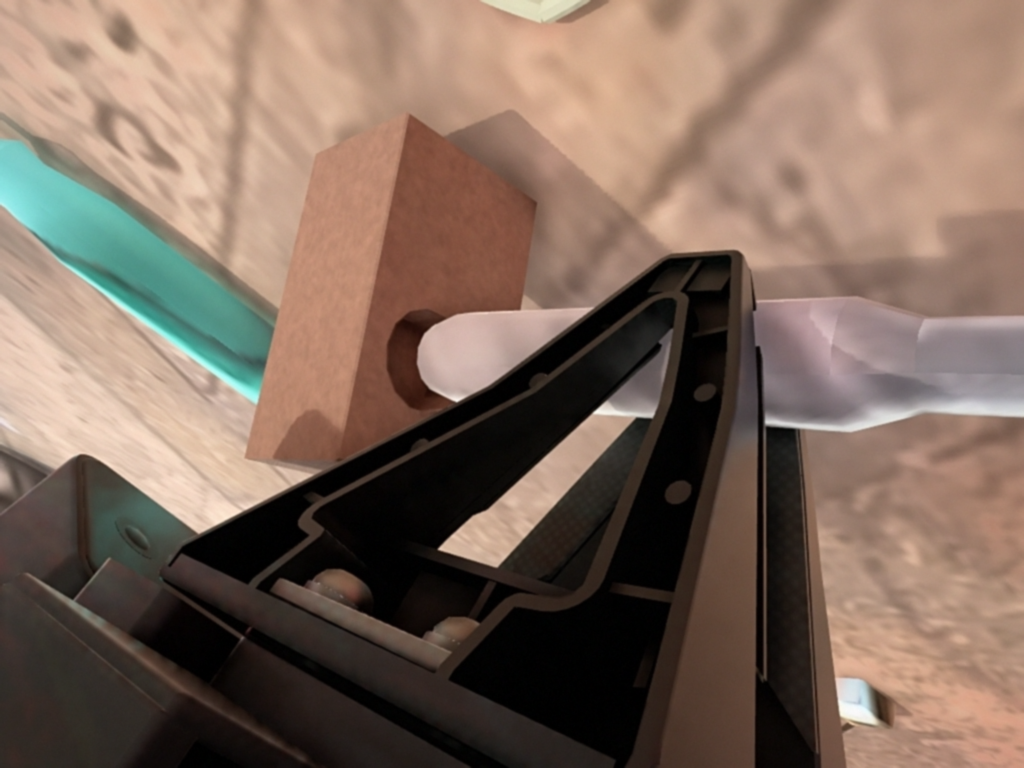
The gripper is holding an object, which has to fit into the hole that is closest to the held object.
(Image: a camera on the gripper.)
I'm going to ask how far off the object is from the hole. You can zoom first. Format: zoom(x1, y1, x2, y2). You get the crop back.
zoom(330, 280, 530, 480)
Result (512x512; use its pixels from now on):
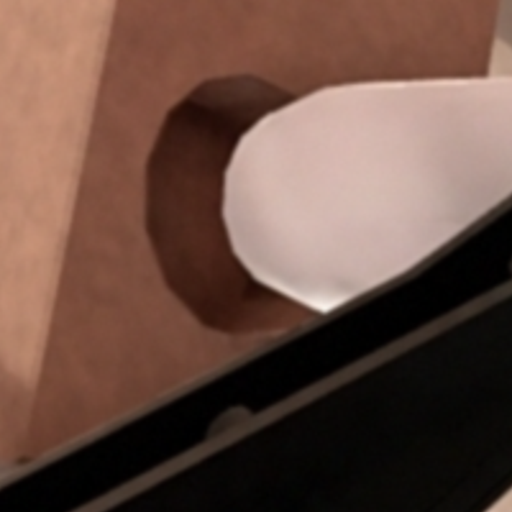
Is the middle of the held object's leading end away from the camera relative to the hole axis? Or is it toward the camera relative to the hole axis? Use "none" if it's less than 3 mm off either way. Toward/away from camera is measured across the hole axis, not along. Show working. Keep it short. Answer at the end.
Leading end at (290, 200), hole at (249, 206)
Gap along the axis ≈ 5.4 mm
Pushed straight in, it lands at (244, 206)
Its miss has a component of 4.7 px toward the camera
Scale that way ≈ 9.38 px/mm
Offset = 4.7 / 9.38 = 0.5 mm
Final answer: none
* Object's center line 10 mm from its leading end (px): (382, 202)
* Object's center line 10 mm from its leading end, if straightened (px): (380, 190)
